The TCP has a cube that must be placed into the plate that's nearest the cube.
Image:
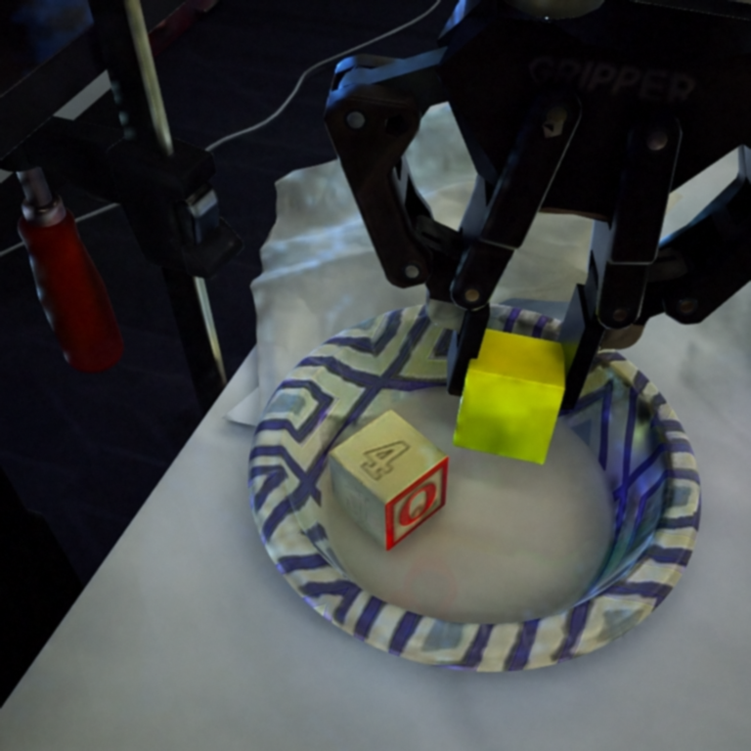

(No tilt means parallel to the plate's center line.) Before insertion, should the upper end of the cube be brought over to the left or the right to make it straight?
left

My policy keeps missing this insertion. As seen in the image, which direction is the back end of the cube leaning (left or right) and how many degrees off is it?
Right, 4.9 degrees

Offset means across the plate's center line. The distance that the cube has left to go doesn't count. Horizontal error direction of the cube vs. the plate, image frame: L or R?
R

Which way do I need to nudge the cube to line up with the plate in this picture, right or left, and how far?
Left, 9.2 mm

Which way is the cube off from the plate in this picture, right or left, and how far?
Right, 9.2 mm

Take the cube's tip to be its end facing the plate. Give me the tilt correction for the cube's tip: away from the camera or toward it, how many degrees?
Away from the camera, 16.7°

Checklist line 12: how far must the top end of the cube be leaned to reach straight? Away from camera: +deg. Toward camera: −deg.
-16.7°

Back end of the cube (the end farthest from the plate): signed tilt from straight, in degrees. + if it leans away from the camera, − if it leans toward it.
16.7°

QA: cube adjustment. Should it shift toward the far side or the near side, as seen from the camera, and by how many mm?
Near side, 4.7 mm

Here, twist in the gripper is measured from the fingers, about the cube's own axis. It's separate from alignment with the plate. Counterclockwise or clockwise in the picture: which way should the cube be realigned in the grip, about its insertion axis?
counterclockwise

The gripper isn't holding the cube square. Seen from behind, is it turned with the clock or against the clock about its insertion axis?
It's turned with the clock.
